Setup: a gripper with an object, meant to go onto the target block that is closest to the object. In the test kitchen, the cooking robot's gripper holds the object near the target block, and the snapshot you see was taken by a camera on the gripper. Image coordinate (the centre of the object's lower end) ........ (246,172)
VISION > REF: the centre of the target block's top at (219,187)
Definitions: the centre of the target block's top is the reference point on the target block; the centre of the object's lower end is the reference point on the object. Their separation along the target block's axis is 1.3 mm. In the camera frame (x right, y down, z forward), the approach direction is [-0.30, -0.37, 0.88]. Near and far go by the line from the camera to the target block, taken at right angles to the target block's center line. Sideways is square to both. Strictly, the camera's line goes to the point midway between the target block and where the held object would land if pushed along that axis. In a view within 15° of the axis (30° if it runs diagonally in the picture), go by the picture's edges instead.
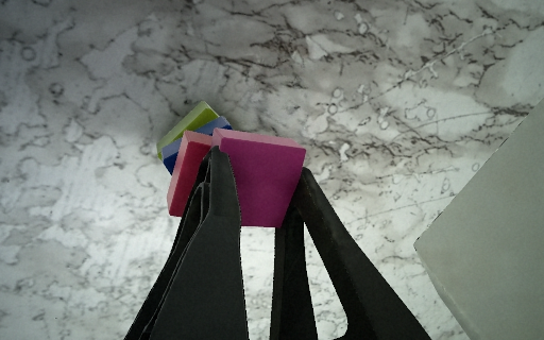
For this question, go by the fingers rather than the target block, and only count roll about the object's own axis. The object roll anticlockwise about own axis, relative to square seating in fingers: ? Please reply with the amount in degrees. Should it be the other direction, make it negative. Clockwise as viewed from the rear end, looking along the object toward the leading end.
7

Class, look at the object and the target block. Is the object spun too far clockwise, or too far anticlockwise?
anticlockwise

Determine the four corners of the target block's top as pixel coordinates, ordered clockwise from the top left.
(188,140), (269,159), (245,228), (167,216)

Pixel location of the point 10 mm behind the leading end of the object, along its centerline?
(253,181)

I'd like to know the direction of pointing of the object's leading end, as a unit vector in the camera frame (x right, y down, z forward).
[-0.32, -0.32, 0.89]

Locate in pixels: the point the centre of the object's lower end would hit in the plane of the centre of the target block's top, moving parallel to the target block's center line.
(245,171)
